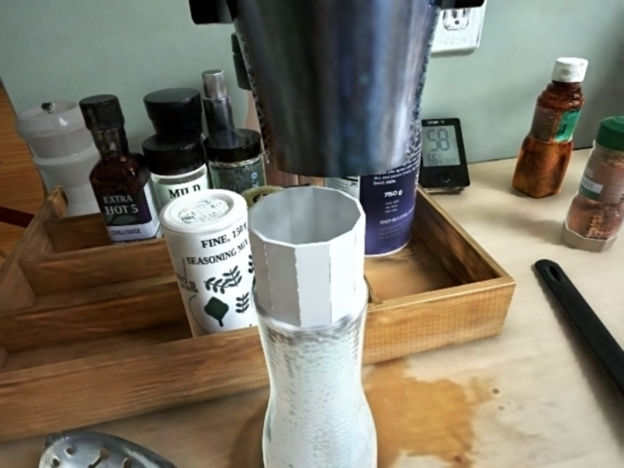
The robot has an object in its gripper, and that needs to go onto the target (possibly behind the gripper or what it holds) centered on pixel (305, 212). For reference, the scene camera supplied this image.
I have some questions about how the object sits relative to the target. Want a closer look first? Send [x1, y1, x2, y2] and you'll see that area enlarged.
[190, 0, 550, 360]
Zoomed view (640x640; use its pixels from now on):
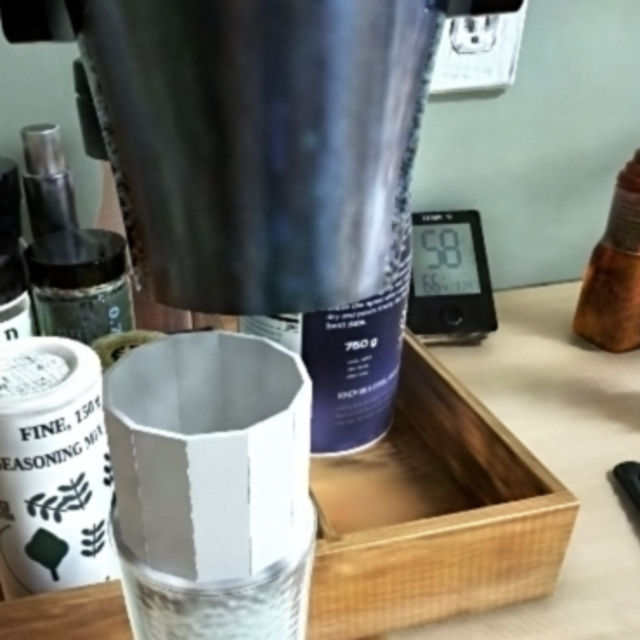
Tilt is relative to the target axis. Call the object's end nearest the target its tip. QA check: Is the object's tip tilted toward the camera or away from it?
The tip is tilted 6° toward the camera.
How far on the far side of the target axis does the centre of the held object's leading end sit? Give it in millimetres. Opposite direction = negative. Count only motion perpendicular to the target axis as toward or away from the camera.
1.1
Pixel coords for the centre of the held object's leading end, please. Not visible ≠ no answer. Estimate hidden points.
(265, 272)
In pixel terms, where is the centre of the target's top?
(204, 378)
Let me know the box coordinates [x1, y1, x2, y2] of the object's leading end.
[135, 240, 398, 317]
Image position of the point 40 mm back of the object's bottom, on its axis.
(258, 25)
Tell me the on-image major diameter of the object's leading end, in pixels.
263 px
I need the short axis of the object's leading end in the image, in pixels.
77 px
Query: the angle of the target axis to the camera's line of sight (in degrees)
59°
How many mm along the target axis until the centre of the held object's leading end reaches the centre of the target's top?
21.4 mm
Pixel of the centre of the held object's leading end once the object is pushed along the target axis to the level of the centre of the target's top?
(265, 373)
